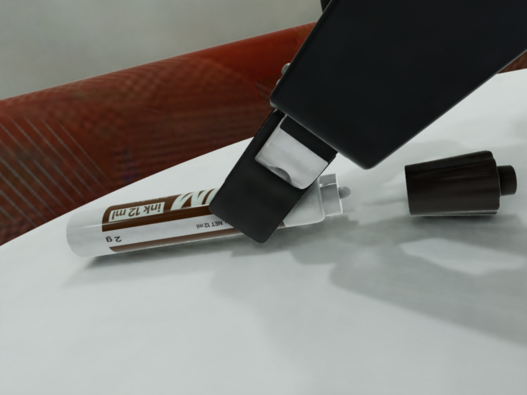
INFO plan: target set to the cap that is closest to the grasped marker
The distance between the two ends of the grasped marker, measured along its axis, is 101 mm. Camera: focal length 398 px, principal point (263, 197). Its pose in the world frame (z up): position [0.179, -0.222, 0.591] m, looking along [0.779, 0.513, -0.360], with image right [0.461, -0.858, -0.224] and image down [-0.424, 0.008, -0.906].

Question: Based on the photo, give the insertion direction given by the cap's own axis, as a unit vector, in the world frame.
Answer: [0.22, -0.98, 0.00]
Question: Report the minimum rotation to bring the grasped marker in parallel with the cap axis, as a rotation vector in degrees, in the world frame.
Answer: [0, 0, -7]
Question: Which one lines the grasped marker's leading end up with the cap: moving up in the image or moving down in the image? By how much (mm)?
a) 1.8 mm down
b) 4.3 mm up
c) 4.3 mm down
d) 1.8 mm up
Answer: a
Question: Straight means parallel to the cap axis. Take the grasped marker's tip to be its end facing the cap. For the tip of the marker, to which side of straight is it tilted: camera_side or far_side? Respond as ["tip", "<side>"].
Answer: ["tip", "far_side"]
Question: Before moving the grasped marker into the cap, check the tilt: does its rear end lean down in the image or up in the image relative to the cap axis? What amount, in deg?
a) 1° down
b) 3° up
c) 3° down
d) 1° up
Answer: c
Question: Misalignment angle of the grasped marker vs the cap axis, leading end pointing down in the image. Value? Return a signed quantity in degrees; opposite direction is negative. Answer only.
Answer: -3
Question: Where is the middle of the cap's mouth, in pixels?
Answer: (407, 190)
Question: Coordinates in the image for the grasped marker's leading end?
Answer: (351, 191)
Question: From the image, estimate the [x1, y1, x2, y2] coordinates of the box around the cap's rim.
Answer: [404, 167, 409, 213]
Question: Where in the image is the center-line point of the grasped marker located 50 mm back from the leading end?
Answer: (207, 214)
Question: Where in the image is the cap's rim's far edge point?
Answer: (407, 190)
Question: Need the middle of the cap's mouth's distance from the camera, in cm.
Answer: 13.2 cm
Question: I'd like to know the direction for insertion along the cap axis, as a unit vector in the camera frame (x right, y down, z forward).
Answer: [0.94, -0.11, -0.33]
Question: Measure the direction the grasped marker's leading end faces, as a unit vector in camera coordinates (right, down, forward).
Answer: [0.96, -0.16, -0.23]
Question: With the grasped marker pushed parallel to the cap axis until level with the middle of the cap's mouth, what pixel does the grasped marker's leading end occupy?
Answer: (406, 185)
